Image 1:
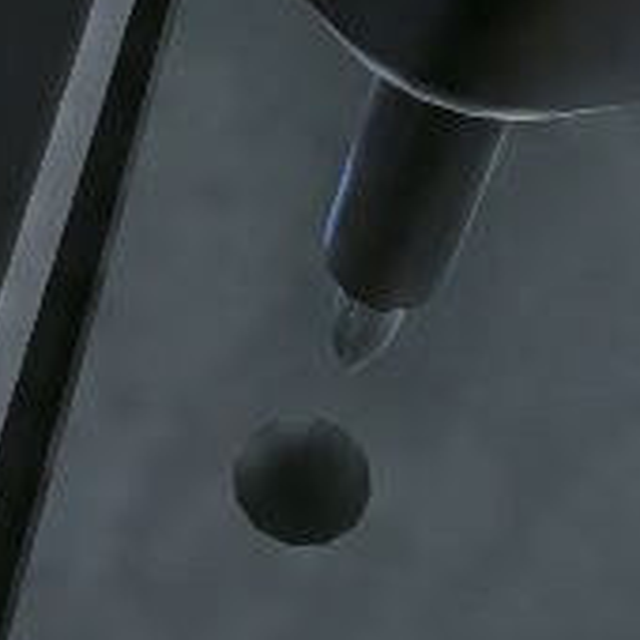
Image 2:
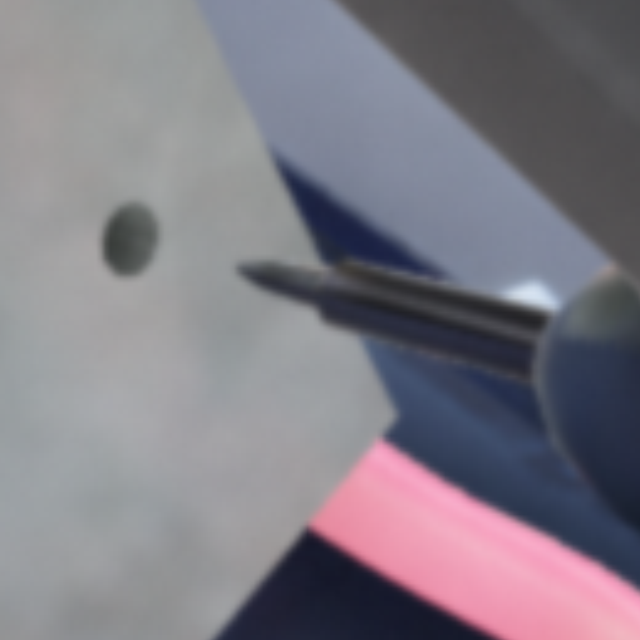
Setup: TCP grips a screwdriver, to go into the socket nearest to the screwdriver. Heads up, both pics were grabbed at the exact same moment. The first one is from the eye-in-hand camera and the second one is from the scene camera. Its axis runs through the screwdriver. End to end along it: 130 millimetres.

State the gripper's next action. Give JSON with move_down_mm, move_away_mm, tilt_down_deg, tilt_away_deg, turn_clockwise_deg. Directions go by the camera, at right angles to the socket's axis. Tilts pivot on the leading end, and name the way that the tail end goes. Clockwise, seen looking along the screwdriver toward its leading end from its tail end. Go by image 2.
{"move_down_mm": -0.1, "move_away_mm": 0.0, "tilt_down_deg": 0, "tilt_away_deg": -1, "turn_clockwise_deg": 0}
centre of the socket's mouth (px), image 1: x=302, y=479
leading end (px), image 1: x=349, y=363
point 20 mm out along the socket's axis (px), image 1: x=379, y=283
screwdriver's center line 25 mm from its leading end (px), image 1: x=459, y=52
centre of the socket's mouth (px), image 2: x=131, y=239
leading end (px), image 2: x=239, y=268
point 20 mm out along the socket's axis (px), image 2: x=315, y=285
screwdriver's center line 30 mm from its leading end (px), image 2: x=578, y=355
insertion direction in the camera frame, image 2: [-0.65, -0.28, 0.71]
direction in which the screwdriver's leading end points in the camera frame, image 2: [-0.66, -0.29, 0.70]
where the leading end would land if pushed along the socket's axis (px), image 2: x=130, y=241
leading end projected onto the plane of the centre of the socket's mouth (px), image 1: x=304, y=478

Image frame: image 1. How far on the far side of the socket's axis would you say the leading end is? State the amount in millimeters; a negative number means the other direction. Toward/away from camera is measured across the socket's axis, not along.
0.1

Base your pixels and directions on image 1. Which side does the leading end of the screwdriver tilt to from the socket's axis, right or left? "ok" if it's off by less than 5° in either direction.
ok

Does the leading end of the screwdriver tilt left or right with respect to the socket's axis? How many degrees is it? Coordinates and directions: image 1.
right, 1°
